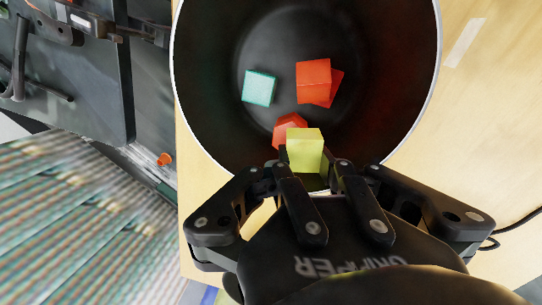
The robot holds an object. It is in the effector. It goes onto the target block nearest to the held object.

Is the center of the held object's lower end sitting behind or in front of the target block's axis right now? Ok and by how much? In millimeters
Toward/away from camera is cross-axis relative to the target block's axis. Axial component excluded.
In front, 2.5 mm
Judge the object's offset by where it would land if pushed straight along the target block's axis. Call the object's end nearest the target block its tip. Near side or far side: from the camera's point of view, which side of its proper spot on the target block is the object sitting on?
Near side
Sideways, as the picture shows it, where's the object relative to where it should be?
Too far right
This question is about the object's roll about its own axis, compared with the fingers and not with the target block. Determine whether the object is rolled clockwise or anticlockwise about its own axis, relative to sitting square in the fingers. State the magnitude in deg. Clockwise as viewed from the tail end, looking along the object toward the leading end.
0°
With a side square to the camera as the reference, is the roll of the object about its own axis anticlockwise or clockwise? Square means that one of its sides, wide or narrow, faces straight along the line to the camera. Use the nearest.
Clockwise
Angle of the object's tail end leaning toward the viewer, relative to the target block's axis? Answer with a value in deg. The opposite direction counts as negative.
-2
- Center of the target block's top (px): (289, 139)
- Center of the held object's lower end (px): (301, 143)
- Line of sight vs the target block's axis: 22°
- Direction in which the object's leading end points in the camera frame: [0.08, -0.49, 0.87]
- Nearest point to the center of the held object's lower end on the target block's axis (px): (288, 144)
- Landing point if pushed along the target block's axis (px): (301, 138)
